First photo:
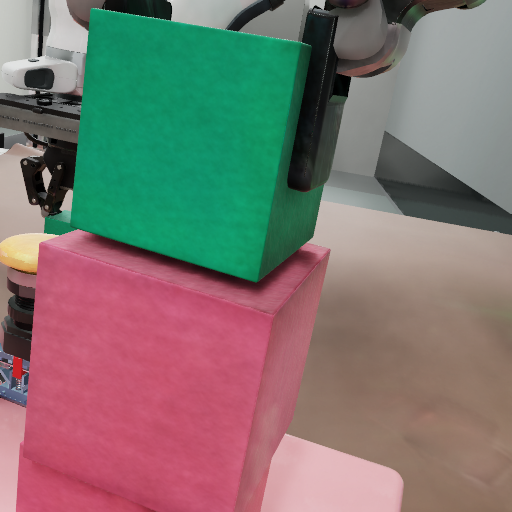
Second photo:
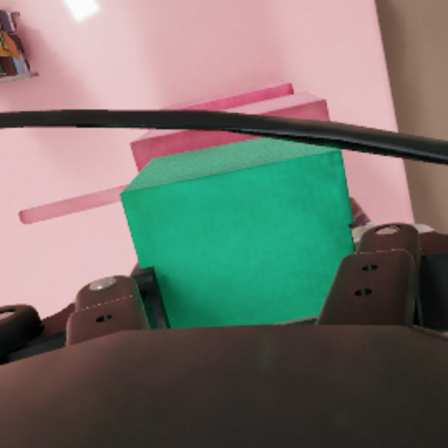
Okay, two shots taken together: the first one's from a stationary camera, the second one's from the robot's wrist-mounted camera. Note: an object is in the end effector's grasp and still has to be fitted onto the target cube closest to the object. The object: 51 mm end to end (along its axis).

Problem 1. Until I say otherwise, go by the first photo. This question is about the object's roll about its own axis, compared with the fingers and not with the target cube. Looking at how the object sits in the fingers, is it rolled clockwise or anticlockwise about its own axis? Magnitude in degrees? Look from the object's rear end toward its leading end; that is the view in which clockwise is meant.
1° clockwise
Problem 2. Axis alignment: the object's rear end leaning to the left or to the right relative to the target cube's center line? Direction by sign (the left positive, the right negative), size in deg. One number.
-1
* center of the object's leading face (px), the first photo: (202, 233)
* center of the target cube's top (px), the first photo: (201, 244)
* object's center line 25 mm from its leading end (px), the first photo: (217, 140)
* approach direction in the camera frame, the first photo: [-0.17, 0.94, 0.30]
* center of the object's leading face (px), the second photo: (251, 220)
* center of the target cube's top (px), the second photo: (251, 217)
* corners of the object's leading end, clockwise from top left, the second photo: (151, 158), (317, 126), (342, 277), (190, 308)
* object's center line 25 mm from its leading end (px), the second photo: (252, 243)
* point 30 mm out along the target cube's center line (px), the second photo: (251, 245)
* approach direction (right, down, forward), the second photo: [-0.08, -0.29, 0.95]
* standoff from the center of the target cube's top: 3.3 mm
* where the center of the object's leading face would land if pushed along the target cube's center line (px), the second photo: (251, 218)
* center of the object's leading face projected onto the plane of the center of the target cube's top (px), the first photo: (201, 244)
